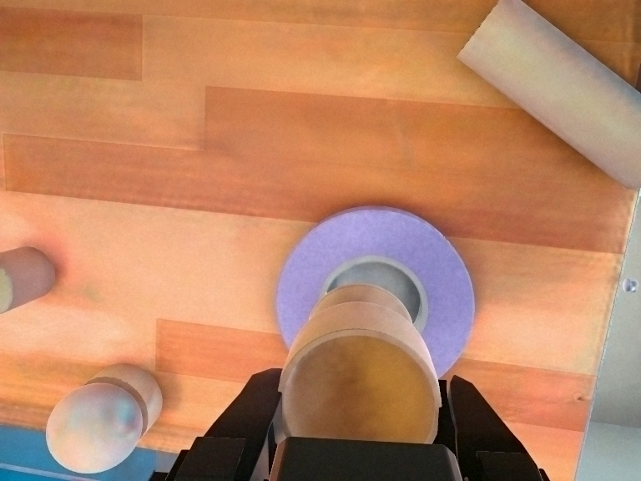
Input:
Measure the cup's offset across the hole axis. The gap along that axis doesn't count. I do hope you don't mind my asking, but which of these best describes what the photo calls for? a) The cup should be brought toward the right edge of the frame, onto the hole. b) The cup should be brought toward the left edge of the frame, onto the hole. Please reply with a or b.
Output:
a

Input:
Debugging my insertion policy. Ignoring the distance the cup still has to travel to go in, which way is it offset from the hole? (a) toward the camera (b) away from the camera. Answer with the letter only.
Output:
b
